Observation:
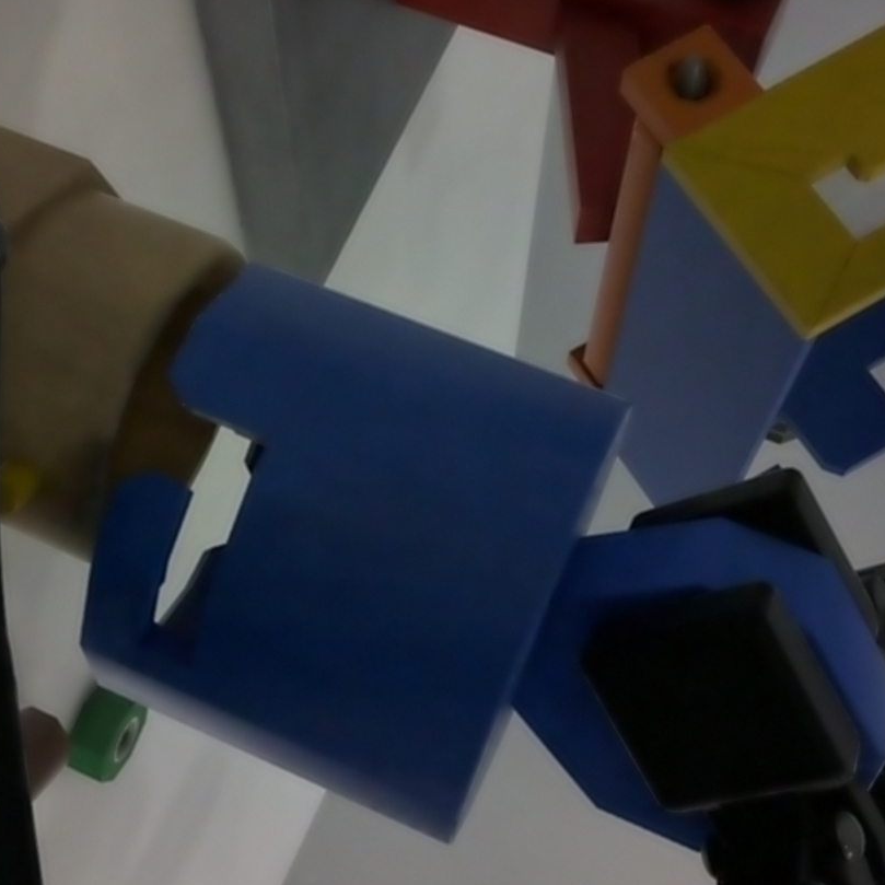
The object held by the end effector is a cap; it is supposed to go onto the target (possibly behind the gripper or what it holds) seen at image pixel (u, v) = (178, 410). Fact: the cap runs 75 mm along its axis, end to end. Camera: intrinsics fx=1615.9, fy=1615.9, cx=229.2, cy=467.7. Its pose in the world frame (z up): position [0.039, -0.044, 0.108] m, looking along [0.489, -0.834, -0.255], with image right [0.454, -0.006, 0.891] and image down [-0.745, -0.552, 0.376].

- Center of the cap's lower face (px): (189, 473)
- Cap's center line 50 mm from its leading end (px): (628, 655)
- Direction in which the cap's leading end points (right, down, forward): [-0.90, -0.37, 0.24]
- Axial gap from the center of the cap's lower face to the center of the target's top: 5 mm

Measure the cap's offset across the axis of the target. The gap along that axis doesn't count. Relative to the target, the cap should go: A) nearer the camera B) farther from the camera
B

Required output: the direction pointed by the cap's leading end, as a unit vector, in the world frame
[-0.01, 0.01, -1.00]

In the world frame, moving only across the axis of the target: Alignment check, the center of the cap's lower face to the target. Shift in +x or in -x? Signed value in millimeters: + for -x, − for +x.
-6

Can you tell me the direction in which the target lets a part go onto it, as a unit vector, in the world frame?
[0.00, 0.00, -1.00]

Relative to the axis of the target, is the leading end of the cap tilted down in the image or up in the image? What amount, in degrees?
Down, 1°

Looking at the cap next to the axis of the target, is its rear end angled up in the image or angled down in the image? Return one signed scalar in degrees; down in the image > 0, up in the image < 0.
-1

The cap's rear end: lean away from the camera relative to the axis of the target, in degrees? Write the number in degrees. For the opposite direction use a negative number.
1

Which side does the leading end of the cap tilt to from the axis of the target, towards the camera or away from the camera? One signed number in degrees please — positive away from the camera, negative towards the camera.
-1
